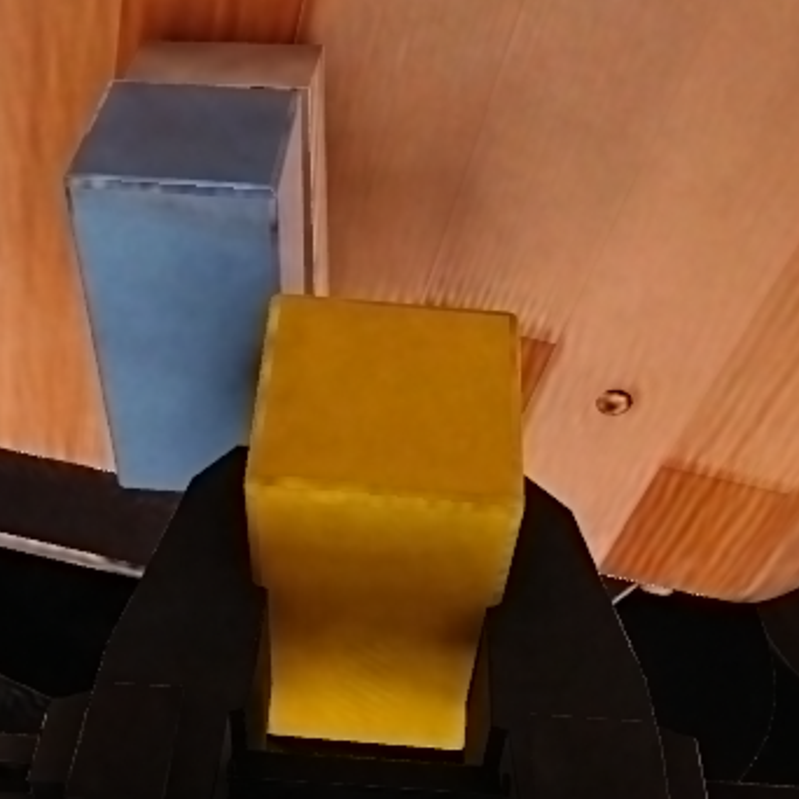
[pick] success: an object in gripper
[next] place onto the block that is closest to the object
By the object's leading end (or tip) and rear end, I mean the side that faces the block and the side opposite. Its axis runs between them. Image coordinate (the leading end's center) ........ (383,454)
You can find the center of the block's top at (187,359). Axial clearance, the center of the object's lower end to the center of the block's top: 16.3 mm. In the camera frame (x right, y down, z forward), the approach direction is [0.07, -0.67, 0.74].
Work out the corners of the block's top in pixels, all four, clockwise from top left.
(57,176), (278,189), (289,502), (116,491)

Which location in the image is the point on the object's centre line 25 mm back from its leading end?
(372,616)

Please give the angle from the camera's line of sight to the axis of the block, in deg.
43 degrees

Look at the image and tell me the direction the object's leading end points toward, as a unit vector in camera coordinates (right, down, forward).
[0.07, -0.75, 0.66]

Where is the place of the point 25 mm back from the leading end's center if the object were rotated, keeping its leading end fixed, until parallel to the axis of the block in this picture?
(372,603)

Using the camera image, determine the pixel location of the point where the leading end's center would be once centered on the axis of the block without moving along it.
(165,436)

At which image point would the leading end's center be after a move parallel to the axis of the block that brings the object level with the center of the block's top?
(390,375)

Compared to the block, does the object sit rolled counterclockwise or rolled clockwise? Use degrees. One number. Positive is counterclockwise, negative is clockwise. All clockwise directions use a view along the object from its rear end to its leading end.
-1

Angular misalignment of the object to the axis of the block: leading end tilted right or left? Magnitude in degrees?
Left, 1 degree

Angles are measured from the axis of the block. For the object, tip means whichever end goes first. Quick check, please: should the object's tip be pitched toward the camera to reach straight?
No

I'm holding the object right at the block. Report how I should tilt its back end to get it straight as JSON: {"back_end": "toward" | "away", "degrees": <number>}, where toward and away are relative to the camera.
{"back_end": "toward", "degrees": 6}

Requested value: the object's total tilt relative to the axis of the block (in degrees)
7 degrees
